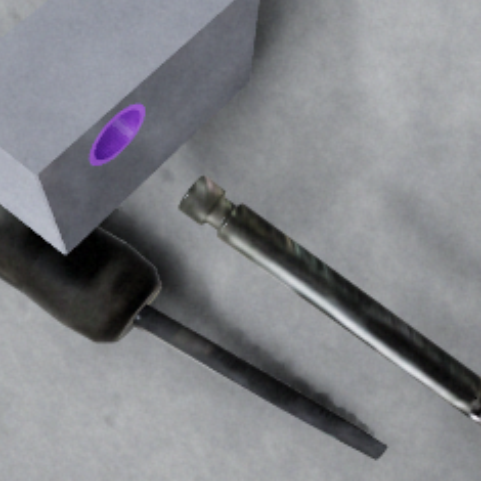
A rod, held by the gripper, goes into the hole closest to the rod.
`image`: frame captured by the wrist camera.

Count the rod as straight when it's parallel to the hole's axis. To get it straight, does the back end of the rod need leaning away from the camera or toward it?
Toward the camera

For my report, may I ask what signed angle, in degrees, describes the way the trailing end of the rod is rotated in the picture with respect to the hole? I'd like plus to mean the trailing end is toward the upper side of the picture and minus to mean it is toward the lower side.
+3°
